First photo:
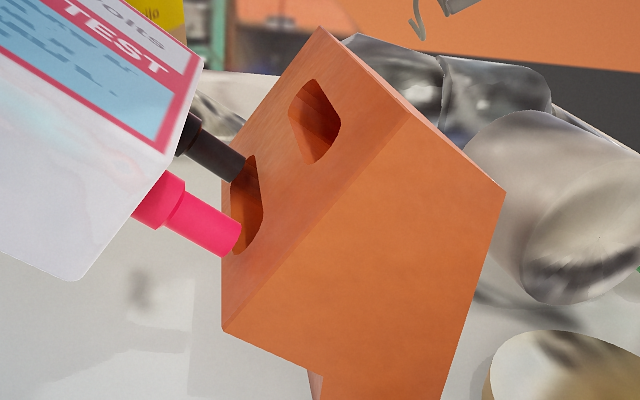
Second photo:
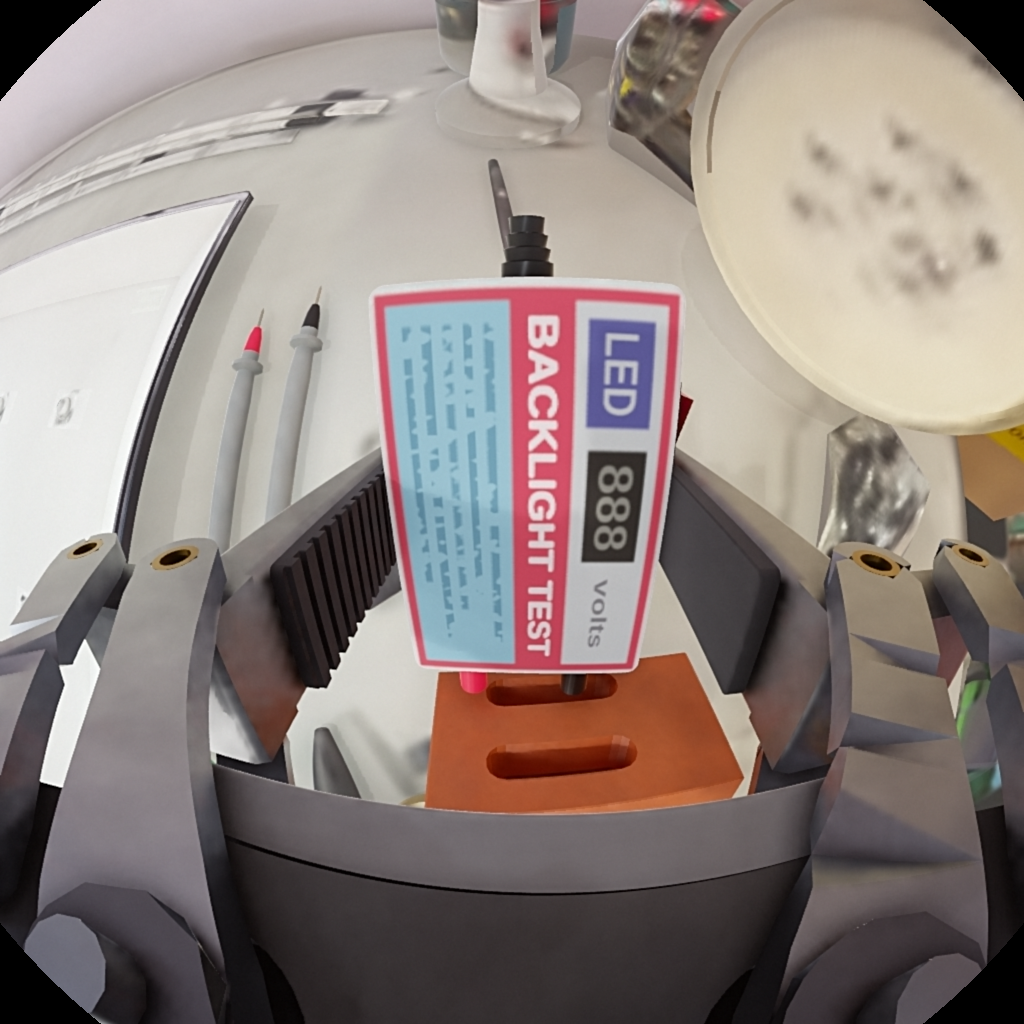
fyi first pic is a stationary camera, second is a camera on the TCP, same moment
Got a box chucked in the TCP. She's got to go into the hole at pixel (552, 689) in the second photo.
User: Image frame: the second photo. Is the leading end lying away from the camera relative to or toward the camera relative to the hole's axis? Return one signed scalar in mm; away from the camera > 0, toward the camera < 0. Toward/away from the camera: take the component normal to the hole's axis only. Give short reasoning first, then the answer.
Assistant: The second photo: leading end at (523, 685), hole at (552, 689)
The first photo: leading end at (233, 201), hole at (244, 199)
Let g be the gap along the axis, d the offset away from the second photo's camera, and s the offset to the right in the second photo
s ≈ -8.9 mm
In the second photo it looks 1.0 mm out along the axis: 0.67 g + 0.74 d + 0.03 s = 1.0
In the first photo it looks 1.9 mm out along the axis: 0.95 g + 0.14 d + 0.27 s = 1.9
Solving: g = 4.9 mm, d = -2.8 mm
Answer: -2.8
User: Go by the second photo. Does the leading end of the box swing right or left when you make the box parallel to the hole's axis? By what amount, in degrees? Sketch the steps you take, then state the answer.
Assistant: Leading end at (523, 685)
50 mm back along its center line: (523, 543)
If it were straight, that would be at (519, 542)
The difference has a component of 4.6 px right
At about 4.17 px/mm, that's 4.6 / 4.17 = 1.1 mm
Its back end leans asin(1.1 / 50) = 1° that way, so its leading end points left
Answer: Right, 1°
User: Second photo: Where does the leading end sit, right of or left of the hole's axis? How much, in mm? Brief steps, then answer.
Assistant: Leading end at (523, 685), hole at (552, 689)
Gap along the axis ≈ 4.9 mm
Pushed straight in, it lands at (523, 695)
Its miss has a component of 28.5 px left
Scale that way ≈ 3.21 px/mm
Offset = 28.5 / 3.21 = 8.9 mm
Answer: Left, 8.9 mm
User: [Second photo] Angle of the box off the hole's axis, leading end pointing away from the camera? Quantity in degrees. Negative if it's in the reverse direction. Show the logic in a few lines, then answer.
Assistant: Leading end at (523, 685)
50 mm back along its center line: (523, 543)
If it were straight, that would be at (519, 542)
The difference has a component of 1.2 px toward the camera
At about 2.05 px/mm, that's 1.2 / 2.05 = 0.6 mm
Its back end leans asin(0.6 / 50) = 1° that way, so its leading end points away from the camera
Answer: 1
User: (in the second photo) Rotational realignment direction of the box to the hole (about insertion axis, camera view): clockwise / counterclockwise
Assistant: counterclockwise
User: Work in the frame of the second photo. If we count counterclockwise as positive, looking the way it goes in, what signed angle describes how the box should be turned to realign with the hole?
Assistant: 5°
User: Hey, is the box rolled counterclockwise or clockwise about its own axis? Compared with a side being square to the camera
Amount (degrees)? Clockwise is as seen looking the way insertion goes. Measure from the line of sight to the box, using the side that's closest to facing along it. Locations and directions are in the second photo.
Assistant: Clockwise, 2°
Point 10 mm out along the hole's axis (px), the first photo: (210, 178)
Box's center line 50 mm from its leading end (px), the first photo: (12, 64)
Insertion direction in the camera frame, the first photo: [0.76, 0.49, 0.42]
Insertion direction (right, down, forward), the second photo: [0.04, 0.90, 0.43]
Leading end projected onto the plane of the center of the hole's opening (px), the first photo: (251, 211)
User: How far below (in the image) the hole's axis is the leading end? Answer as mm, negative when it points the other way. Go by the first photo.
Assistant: 1.7
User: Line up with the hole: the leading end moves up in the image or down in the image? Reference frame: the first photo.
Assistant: Up
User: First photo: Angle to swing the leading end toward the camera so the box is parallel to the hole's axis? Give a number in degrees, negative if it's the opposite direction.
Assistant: -1
